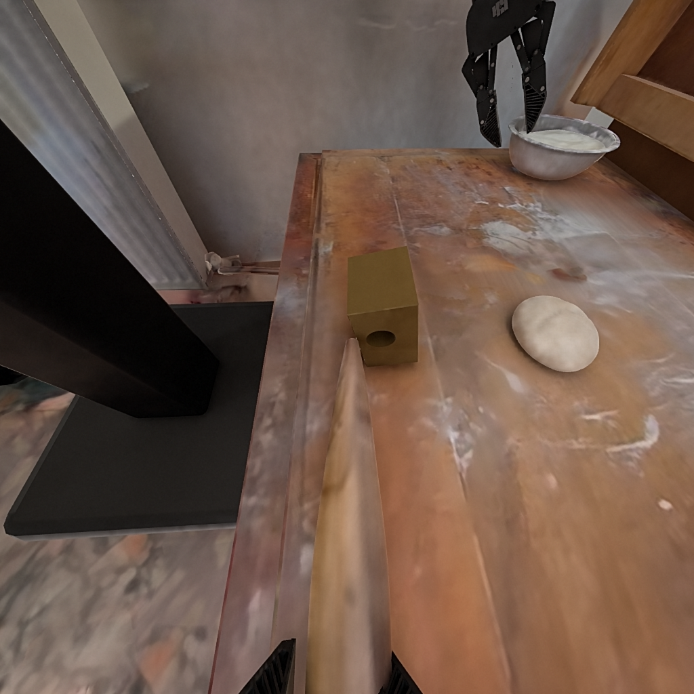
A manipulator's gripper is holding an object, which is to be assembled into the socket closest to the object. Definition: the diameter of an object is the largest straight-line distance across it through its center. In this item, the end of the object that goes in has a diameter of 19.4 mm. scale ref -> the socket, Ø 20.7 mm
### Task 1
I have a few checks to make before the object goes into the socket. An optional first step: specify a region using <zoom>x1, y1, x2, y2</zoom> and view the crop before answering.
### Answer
<zoom>290, 300, 420, 430</zoom>
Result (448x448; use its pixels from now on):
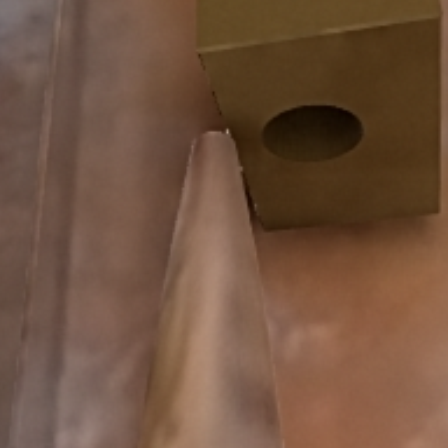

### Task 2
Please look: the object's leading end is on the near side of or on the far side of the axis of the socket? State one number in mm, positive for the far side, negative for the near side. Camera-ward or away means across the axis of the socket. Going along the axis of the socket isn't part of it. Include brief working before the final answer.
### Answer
Leading end at (214, 136), socket at (312, 135)
Gap along the axis ≈ 1.1 mm
Pushed straight in, it lands at (214, 132)
Its miss has a component of 7.4 px to the near side
Scale that way ≈ 2.77 px/mm
Offset = 7.4 / 2.77 = 2.7 mm
Answer: -2.7
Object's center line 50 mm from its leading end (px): (211, 380)
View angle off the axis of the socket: 56°
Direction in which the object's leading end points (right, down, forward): [0.02, -0.84, 0.54]
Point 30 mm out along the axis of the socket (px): (322, 270)
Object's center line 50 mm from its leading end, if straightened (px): (215, 380)
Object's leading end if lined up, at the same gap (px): (312, 139)
